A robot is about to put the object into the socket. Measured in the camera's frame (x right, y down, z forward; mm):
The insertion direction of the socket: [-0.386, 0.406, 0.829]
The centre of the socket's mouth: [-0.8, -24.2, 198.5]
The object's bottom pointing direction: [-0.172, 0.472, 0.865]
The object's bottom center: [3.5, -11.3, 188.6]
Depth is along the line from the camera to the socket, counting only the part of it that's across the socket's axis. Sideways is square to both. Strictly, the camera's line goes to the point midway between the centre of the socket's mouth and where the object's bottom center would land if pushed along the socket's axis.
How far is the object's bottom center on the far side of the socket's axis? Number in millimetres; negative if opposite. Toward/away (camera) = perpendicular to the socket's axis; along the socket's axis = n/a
-11.9

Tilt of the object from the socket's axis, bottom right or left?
right

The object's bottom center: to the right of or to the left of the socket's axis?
right
